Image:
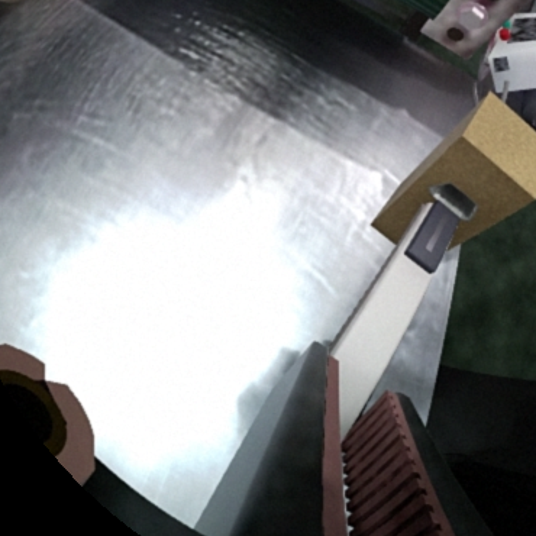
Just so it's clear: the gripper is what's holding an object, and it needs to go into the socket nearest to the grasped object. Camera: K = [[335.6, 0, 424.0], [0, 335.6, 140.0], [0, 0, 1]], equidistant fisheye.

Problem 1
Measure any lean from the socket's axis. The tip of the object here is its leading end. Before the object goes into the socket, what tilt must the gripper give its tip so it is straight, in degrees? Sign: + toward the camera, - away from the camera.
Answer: +7.2°
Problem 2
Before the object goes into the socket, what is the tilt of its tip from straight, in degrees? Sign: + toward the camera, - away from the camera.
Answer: -7.2°
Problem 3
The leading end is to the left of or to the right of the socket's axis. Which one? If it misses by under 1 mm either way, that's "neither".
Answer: Left
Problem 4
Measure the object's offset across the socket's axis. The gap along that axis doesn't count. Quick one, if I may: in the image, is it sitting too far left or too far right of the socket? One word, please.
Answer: left
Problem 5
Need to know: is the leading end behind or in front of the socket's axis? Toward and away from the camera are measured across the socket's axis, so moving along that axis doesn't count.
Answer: Behind
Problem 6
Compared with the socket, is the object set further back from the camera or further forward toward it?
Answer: Further back
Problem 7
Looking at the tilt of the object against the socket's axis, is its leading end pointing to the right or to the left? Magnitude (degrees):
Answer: Left, 1.0°
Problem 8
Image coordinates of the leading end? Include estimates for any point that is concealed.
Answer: [443, 212]
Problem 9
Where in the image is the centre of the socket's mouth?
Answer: [454, 200]
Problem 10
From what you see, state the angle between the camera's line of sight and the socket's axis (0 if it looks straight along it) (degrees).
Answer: 49.5°
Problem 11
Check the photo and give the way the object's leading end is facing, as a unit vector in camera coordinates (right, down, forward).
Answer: [0.37, -0.46, 0.80]
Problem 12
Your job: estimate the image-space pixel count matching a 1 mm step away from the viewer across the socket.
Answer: 1.7
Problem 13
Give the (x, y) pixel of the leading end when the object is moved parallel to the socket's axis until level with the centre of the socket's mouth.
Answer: [446, 205]
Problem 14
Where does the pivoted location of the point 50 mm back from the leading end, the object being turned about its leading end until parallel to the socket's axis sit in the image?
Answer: [377, 322]
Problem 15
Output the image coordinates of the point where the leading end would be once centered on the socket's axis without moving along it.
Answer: [450, 207]
